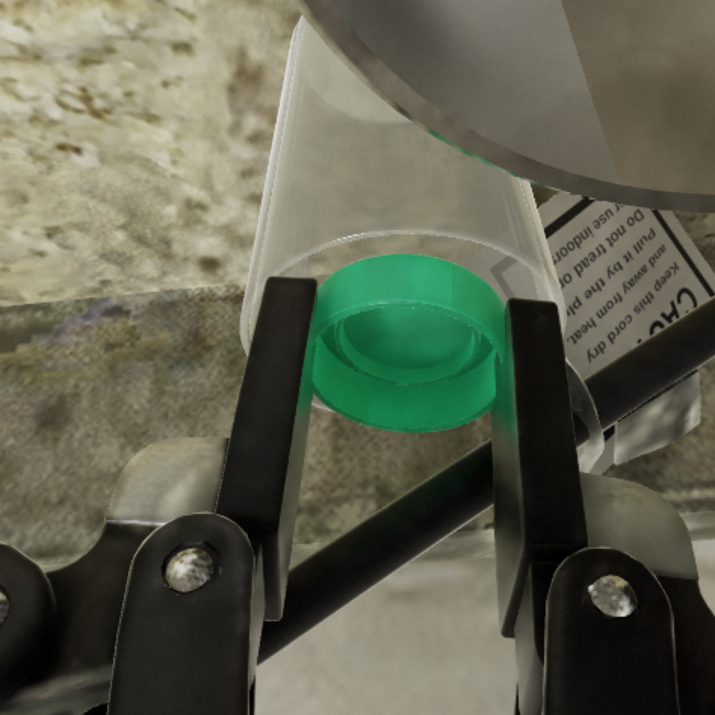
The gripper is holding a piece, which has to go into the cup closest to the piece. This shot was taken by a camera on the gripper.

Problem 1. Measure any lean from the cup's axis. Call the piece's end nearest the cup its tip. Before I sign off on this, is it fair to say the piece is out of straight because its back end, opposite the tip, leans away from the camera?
No
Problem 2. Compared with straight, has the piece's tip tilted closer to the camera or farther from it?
Farther from the camera.
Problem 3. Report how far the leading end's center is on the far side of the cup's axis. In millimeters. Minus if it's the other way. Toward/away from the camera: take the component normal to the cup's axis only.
-10.8
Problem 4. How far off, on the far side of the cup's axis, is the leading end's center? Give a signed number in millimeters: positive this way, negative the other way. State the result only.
-10.8
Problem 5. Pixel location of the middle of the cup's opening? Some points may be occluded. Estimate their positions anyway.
[403, 336]
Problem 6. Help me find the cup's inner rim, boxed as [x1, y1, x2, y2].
[248, 235, 556, 415]
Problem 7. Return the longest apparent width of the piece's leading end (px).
200
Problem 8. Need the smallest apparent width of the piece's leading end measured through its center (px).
131
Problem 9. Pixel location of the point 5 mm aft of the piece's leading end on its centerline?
[406, 347]
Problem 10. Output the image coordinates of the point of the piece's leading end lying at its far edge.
[410, 382]
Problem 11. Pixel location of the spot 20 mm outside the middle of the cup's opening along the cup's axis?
[409, 453]
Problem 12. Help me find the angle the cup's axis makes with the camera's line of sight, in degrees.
55.9
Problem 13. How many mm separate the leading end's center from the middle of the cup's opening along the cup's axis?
4.6 mm
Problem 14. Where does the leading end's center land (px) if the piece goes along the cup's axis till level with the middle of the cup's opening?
[406, 295]
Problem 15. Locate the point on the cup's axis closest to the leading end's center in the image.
[404, 360]
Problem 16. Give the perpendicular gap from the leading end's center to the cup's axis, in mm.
10.9
